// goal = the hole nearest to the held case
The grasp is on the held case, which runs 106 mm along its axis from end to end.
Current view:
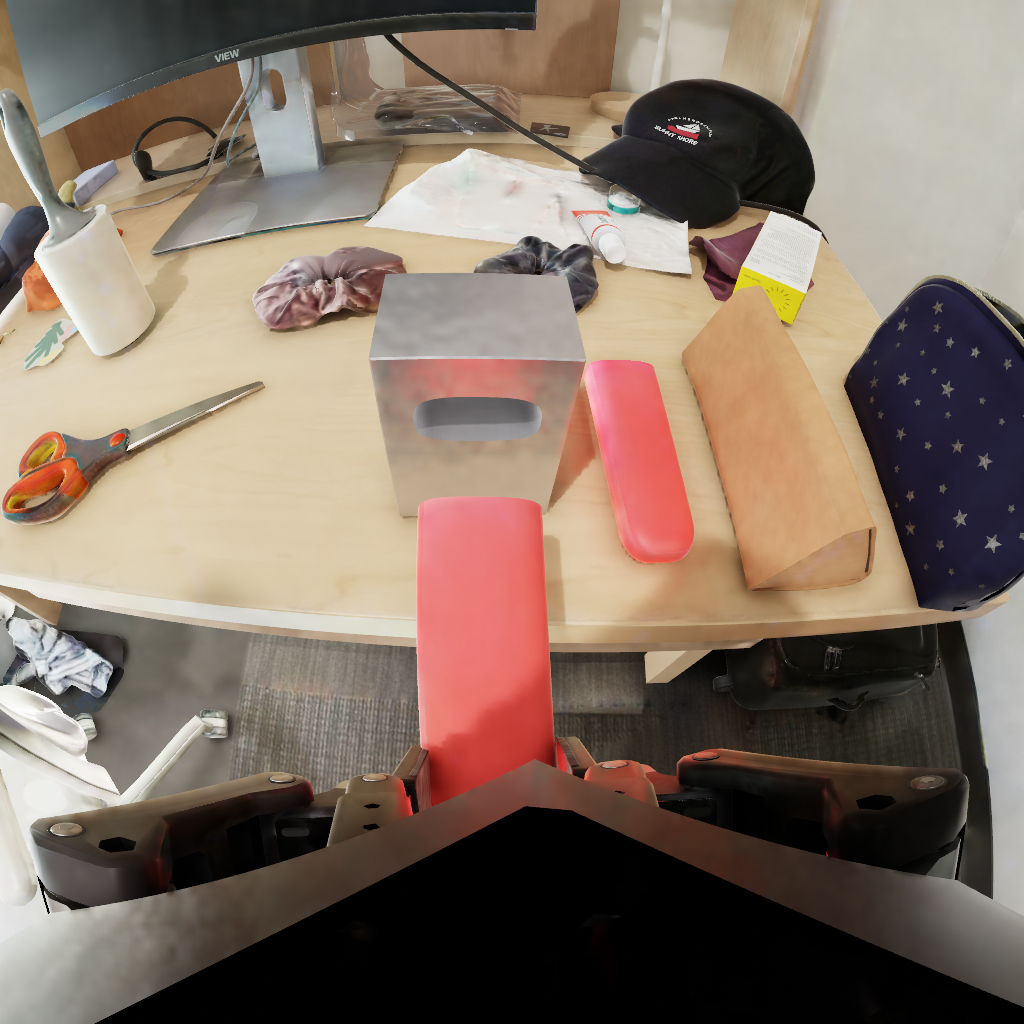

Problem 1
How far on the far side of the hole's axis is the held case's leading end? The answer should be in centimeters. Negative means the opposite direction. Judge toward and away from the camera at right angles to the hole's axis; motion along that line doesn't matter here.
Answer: 0.98

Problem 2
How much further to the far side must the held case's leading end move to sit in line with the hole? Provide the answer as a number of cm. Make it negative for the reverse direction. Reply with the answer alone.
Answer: -0.98

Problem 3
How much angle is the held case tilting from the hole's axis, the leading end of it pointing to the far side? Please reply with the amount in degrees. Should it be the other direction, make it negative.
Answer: 2
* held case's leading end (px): [480, 512]
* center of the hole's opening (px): [477, 419]
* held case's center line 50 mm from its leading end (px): [484, 653]
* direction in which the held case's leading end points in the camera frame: [-0.05, -0.84, 0.54]
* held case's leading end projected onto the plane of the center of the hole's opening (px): [478, 436]
